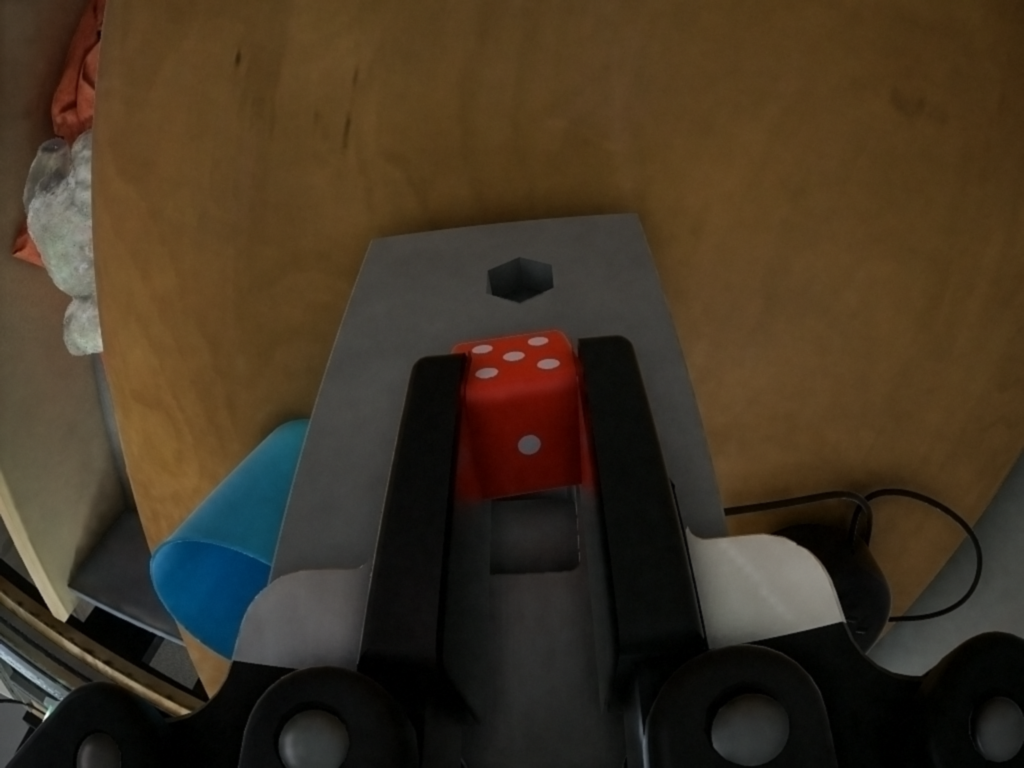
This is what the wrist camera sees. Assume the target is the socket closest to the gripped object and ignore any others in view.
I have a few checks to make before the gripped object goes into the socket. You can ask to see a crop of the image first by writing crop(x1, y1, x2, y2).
crop(310, 350, 640, 680)
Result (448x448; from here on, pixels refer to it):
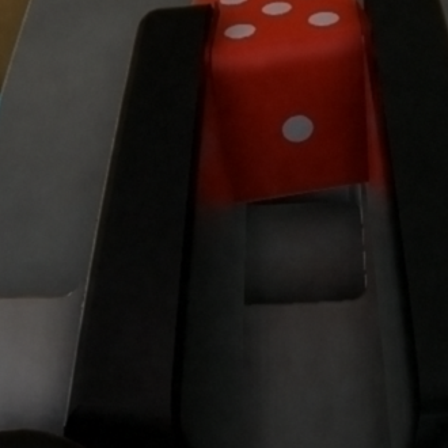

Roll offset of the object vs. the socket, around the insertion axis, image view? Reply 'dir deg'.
ccw 10

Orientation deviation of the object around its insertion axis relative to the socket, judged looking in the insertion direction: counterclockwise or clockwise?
counterclockwise

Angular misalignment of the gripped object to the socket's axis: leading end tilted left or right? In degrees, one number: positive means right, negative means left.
-4

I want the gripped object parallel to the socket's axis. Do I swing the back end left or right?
left

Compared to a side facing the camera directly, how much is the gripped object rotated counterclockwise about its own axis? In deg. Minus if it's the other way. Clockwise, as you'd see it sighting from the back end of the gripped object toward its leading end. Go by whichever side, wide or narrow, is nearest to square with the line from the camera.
+5

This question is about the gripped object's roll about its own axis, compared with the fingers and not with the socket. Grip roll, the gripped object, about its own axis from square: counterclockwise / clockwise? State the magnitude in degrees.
8° counterclockwise

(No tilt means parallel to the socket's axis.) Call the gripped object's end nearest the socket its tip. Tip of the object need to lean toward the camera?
No

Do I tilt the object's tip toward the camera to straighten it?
No.
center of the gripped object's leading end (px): (293,152)
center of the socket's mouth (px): (285,232)
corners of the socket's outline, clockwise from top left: (213,171), (358,162), (367,299), (205,305)
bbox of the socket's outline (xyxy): [205, 162, 367, 305]
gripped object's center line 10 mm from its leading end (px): (282,61)
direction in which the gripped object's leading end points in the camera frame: [0.10, 0.89, 0.45]
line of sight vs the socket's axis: 28°

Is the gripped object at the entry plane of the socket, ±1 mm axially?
no
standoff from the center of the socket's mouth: 16.5 mm
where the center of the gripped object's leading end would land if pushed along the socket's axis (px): (306,229)
